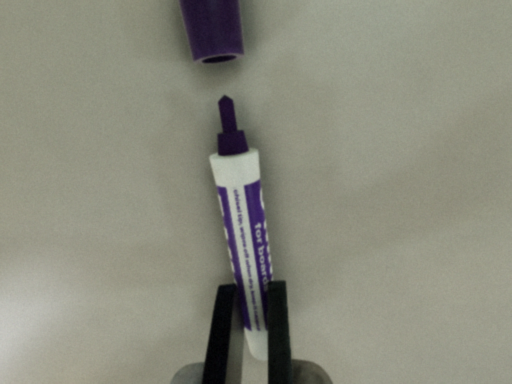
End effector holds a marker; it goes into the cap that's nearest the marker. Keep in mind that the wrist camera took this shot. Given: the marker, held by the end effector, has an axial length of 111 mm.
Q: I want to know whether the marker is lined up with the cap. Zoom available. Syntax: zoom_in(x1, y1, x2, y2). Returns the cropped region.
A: zoom_in(140, 10, 310, 180)
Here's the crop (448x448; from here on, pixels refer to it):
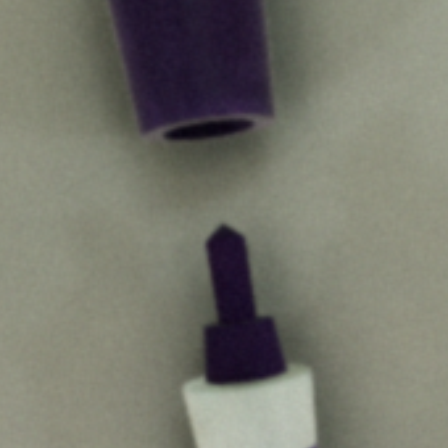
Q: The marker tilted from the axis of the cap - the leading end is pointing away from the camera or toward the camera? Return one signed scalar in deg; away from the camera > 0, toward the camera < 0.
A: 1
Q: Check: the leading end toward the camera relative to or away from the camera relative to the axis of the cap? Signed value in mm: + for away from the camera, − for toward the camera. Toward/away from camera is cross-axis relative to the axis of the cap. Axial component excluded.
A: -2
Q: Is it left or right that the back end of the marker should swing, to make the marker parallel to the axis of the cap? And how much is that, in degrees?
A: right, 1°
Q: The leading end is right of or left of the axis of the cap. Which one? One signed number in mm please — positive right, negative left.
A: 0
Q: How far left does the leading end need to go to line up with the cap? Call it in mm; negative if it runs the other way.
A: 0
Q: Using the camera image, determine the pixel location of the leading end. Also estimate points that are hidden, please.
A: (222, 222)
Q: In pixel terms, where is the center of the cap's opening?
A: (209, 130)
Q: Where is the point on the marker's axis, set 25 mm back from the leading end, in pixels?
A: (253, 419)
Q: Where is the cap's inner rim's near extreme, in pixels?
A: (207, 121)
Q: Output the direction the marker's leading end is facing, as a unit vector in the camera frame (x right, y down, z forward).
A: [-0.13, -0.94, -0.32]
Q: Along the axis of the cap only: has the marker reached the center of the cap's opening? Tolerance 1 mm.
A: no
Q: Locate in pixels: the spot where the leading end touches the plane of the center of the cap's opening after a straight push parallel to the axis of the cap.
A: (205, 127)
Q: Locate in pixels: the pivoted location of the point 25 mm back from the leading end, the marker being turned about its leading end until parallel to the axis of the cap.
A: (255, 417)
